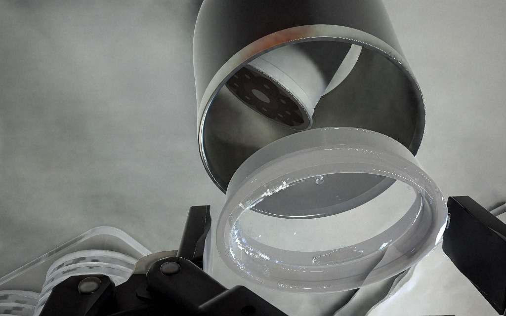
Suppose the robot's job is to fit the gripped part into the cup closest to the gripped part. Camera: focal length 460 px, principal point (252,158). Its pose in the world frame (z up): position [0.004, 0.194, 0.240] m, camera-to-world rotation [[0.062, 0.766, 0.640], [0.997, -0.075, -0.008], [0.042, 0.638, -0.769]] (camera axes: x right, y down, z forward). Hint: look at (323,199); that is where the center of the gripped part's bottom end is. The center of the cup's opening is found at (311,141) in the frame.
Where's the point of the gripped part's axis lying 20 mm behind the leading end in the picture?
(332,245)

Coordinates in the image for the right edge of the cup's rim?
(421,116)

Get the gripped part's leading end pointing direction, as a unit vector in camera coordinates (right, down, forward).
[-0.04, -0.71, 0.70]

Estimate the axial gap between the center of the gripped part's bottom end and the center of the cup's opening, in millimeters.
6 mm

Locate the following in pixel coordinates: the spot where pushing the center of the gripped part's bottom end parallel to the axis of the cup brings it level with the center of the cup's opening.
(321,188)

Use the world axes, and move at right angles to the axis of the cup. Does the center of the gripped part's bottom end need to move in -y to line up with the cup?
Yes

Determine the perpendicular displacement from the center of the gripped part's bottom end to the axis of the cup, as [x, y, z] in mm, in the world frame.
[-22.6, -4.1, 0.0]

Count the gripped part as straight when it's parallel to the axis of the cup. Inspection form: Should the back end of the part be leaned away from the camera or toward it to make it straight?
The back end should be leaned 6° toward the camera.

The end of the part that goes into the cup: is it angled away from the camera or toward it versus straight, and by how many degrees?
Toward the camera, 6°

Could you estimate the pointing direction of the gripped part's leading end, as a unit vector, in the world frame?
[-0.10, 0.00, -0.99]

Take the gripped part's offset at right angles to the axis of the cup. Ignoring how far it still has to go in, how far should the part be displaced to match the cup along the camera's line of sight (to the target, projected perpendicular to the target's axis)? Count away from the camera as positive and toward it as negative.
-23 mm

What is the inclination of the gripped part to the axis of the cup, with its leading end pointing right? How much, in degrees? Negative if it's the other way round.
1
